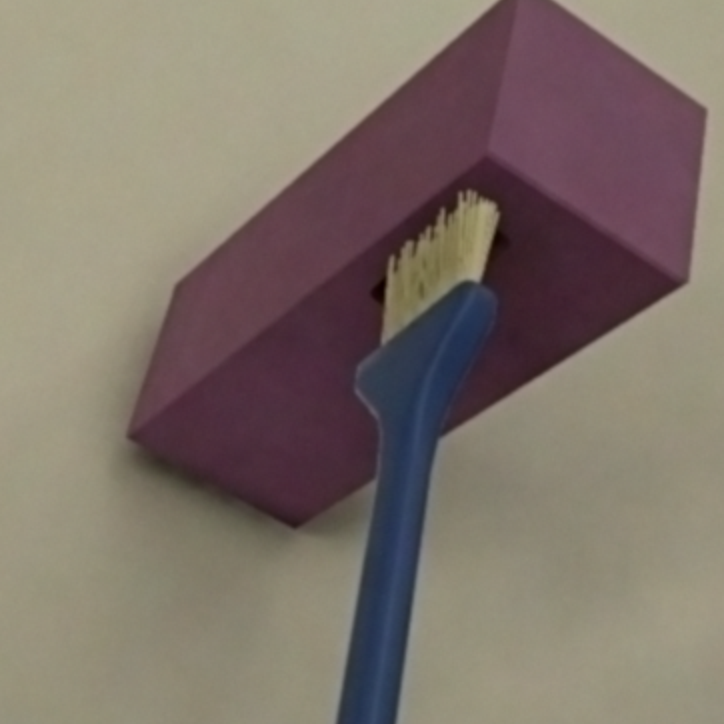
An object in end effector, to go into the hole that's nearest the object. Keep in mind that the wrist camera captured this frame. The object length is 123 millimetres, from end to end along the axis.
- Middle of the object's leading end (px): x=440, y=235
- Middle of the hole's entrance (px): x=438, y=269
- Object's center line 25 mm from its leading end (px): x=417, y=384
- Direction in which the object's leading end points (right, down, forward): [0.16, -0.71, 0.69]
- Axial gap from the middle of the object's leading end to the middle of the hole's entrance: 8 mm
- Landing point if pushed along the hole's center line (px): x=450, y=190
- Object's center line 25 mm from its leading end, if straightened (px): x=405, y=398

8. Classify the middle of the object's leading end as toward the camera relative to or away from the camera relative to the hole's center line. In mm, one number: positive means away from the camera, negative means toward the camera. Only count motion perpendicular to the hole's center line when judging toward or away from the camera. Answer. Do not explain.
-15

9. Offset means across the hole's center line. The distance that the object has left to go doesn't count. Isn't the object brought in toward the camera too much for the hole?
Yes

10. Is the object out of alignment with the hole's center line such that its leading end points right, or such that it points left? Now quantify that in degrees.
2° left

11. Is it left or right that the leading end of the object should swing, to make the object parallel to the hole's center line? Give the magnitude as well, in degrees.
2° right

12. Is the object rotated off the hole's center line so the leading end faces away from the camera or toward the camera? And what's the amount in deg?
7° away

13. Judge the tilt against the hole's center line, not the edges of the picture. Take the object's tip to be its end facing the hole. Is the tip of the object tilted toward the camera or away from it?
away
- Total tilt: 7°
